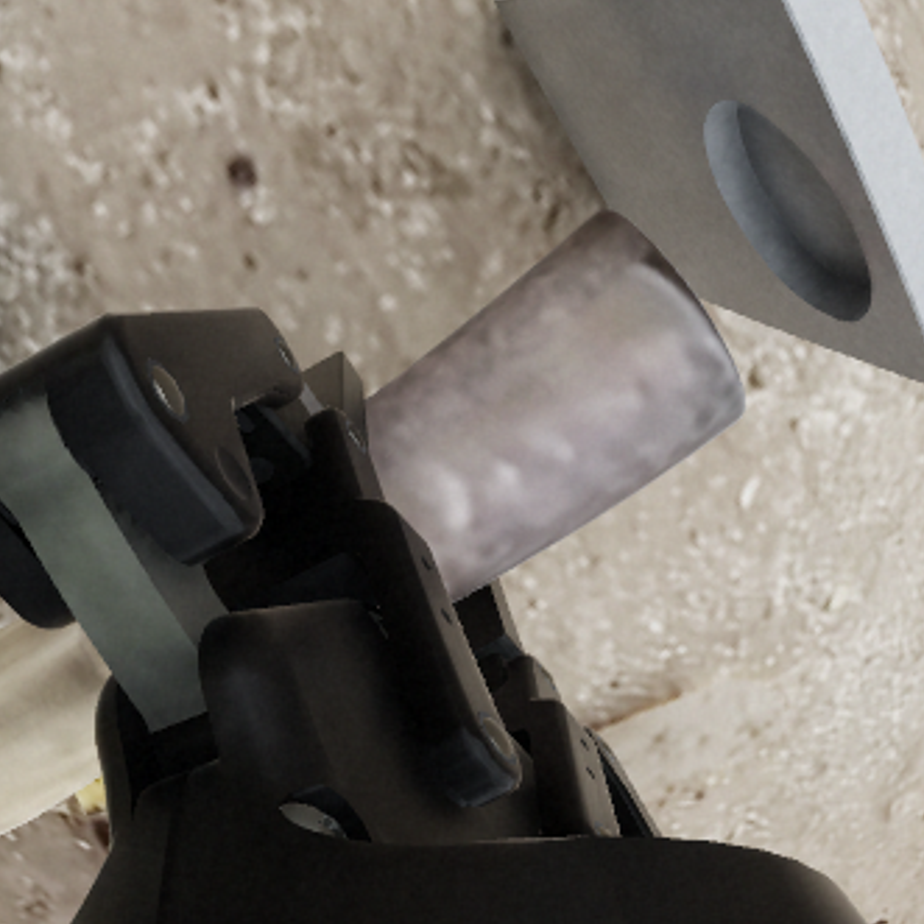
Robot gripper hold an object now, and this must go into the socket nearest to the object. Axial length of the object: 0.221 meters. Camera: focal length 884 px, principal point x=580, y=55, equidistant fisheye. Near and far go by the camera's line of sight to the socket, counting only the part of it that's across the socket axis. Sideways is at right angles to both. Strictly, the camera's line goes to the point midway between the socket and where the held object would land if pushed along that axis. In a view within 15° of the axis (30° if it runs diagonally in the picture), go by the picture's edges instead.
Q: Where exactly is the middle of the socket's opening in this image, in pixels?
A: x=785, y=216

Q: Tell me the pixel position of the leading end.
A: x=670, y=315

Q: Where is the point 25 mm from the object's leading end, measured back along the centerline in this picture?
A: x=577, y=387

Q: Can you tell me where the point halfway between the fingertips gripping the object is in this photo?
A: x=371, y=484

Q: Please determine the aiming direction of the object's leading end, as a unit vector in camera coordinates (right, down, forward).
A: [0.78, -0.50, 0.38]

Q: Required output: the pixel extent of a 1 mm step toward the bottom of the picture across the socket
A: 4.8

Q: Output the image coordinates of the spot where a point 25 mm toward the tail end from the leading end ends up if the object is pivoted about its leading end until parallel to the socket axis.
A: x=579, y=389

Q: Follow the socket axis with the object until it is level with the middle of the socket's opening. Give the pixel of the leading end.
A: x=762, y=235

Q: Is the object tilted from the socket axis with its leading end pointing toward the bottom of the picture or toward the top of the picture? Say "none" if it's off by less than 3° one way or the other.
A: none

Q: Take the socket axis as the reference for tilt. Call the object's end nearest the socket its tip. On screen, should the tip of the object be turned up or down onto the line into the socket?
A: up

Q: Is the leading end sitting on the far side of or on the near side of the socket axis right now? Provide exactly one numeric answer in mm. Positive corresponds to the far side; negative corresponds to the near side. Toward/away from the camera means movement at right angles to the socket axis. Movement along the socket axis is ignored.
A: 14.4

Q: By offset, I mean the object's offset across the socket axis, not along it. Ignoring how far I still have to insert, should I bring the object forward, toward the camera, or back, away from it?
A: I should bring it forward.

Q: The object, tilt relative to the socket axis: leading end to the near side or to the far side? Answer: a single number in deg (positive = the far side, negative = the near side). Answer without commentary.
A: 0
